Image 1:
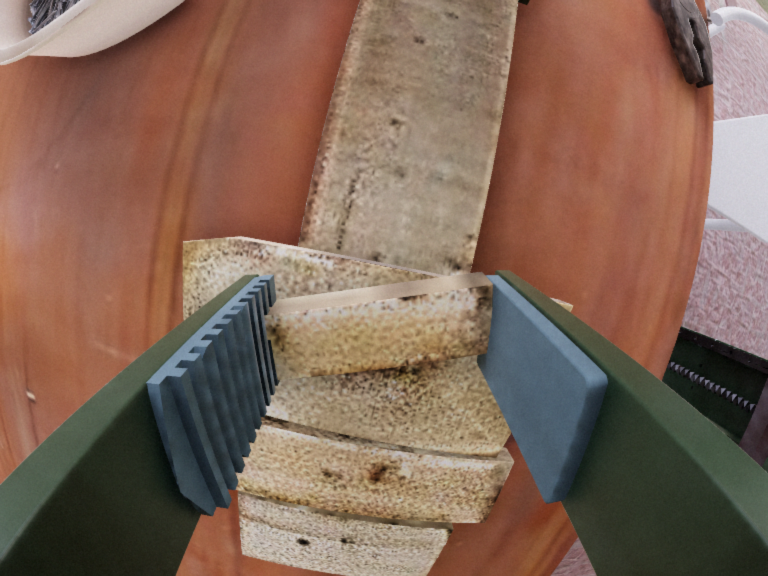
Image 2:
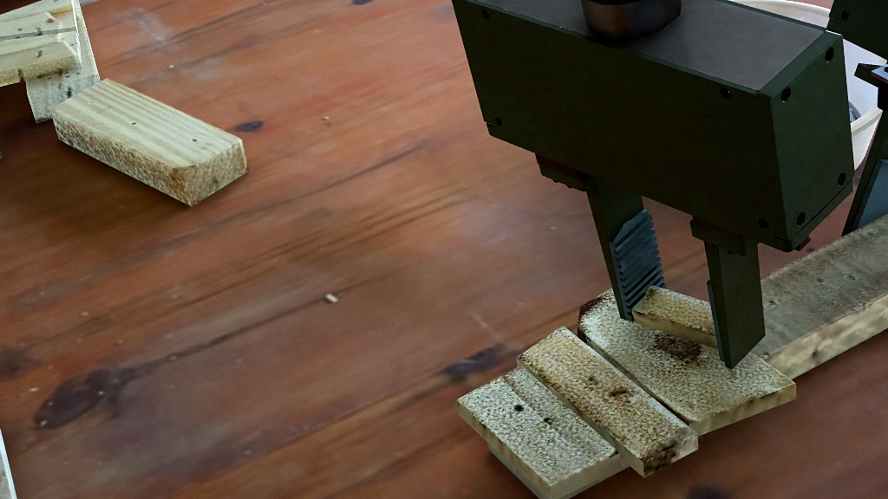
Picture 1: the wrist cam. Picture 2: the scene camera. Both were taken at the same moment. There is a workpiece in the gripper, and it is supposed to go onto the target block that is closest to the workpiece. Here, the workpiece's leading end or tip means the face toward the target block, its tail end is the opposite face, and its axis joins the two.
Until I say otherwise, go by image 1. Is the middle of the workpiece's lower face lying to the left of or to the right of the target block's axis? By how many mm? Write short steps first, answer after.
Leading end at x=378, y=318, target block at x=363, y=355
Gap along the axis ≈ 5.5 mm
Pushed straight on, it lands at x=377, y=313
Its miss has a component of 13.2 px to the right
Scale that way ≈ 4.01 px/mm
Offset = 13.2 / 4.01 = 3.3 mm
Final answer: 3.3 mm right
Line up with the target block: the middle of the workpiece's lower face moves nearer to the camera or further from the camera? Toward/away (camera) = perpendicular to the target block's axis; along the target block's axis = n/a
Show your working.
Image 1: leading end at x=378, y=318, target block at x=363, y=355
Image 2: leading end at x=692, y=325, target block at x=670, y=345
Let g be the gap along the axis, d the offset away from image 1's camera, and s the offset to the right in image 1
s ≈ 3.3 mm
In image 1 it looks -8.7 mm out along the axis: 0.34 g + 0.94 d - 0.05 s = -8.7
In image 2 it looks 7.9 mm out along the axis: 0.79 g - 0.44 d - 0.43 s = 7.9
Solving: g = 5.6 mm, d = -11.1 mm
Final answer: Further
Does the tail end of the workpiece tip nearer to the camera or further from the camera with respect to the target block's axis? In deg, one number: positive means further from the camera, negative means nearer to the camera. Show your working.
Leading end at x=378, y=318
10 mm back along its center line: x=378, y=339
If it were straight, that would be at x=378, y=330
The difference has a component of 9.3 px further from the camera
At about 4.66 px/mm, that's 9.3 / 4.66 = 2.0 mm
Its tail end leans asin(2.0 / 10) = 12° that way, so its leading end points nearer to the camera
Final answer: +12
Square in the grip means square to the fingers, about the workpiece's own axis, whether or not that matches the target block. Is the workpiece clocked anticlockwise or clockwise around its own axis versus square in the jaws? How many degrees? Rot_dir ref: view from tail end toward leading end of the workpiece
7 degrees anticlockwise
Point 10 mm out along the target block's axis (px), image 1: x=362, y=370
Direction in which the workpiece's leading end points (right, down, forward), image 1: [-0.03, -0.35, 0.93]
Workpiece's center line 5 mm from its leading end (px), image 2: x=690, y=317
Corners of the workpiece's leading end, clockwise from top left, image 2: x=653, y=297, x=752, y=328, x=733, y=355, x=634, y=322
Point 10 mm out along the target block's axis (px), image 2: x=669, y=326
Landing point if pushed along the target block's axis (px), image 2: x=693, y=335
